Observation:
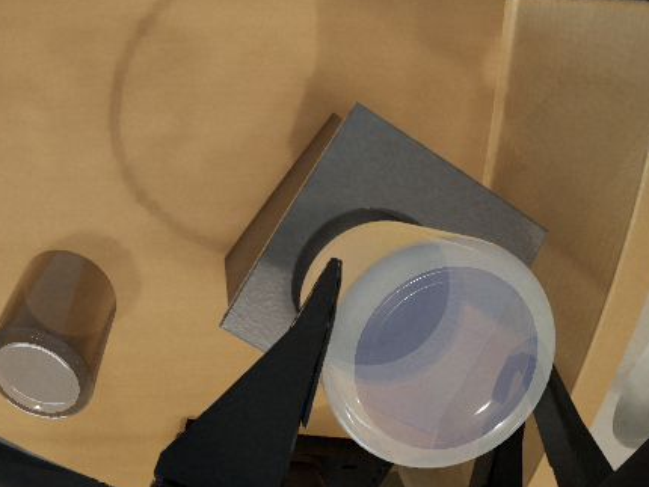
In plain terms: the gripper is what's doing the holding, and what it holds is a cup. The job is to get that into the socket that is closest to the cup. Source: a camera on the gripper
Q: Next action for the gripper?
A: Move the cup 3.5 mm up in the image. Then push it straight in.
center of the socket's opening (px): (373, 288)
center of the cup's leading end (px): (385, 306)
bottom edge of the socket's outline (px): (372, 365)
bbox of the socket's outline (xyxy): [291, 207, 449, 365]
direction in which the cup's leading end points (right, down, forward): [-0.18, 0.06, 0.98]
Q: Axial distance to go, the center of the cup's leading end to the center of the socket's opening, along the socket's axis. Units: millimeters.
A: Unclear when looking along the axis: probably 23 to 46 mm. A side view would settle it.
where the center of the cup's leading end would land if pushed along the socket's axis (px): (373, 295)
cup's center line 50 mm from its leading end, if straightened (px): (421, 334)
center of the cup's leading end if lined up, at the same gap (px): (385, 297)
